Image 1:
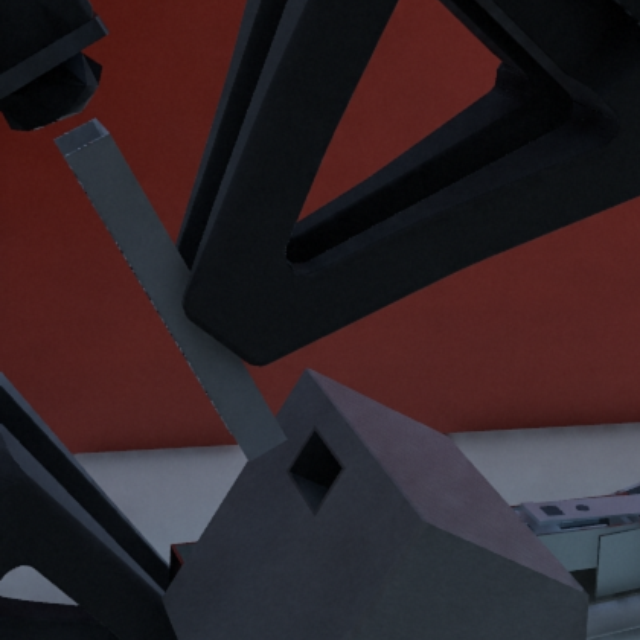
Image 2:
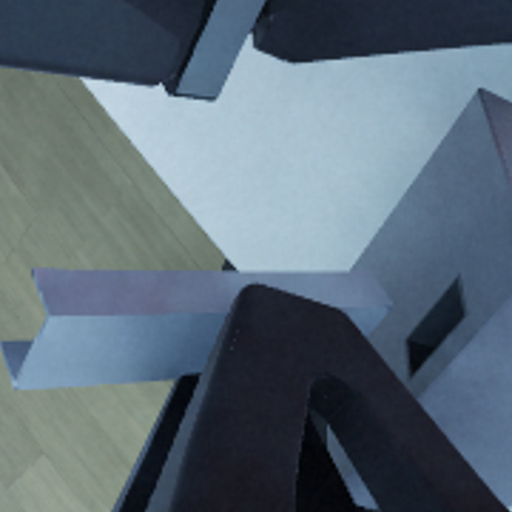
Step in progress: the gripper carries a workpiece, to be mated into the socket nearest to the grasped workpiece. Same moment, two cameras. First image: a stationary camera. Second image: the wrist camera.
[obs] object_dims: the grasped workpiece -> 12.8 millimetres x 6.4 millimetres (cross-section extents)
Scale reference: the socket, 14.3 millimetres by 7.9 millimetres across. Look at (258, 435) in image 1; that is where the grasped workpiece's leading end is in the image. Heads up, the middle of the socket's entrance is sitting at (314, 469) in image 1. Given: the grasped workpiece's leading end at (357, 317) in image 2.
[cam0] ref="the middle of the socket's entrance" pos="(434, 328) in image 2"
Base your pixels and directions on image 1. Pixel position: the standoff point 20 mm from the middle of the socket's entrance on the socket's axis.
(204, 420)

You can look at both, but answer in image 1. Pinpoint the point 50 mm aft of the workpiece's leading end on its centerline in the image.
(84, 143)

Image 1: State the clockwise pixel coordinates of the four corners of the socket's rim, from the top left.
(314, 430), (342, 468), (314, 511), (288, 471)

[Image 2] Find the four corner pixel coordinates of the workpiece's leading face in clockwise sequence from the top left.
(370, 271), (394, 305), (345, 362), (324, 329)

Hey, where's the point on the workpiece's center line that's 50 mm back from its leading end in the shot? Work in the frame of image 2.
(31, 330)

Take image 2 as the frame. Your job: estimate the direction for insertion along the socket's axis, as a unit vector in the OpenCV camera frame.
[0.89, 0.38, 0.25]

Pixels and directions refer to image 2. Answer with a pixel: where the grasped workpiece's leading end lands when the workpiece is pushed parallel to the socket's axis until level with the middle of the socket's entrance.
(428, 343)

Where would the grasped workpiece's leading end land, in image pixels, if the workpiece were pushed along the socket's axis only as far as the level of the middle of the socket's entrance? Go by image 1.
(323, 465)

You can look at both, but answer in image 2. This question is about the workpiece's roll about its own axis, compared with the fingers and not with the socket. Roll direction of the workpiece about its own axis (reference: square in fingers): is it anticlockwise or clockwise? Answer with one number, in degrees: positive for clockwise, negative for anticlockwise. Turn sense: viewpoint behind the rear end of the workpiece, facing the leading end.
-2.3

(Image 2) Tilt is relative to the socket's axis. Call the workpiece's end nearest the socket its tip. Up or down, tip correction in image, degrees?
Down 15.9°

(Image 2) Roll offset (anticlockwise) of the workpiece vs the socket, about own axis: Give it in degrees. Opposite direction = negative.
+2.1

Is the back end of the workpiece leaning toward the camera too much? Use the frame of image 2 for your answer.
Yes

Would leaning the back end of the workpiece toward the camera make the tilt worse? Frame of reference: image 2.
Yes

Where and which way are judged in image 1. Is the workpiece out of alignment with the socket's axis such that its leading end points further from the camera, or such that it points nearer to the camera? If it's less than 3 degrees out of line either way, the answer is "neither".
further

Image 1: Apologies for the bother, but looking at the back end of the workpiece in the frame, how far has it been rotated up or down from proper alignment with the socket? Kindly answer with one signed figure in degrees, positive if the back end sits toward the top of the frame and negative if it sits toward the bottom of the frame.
+31.5°

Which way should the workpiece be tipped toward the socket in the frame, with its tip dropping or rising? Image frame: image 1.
rising
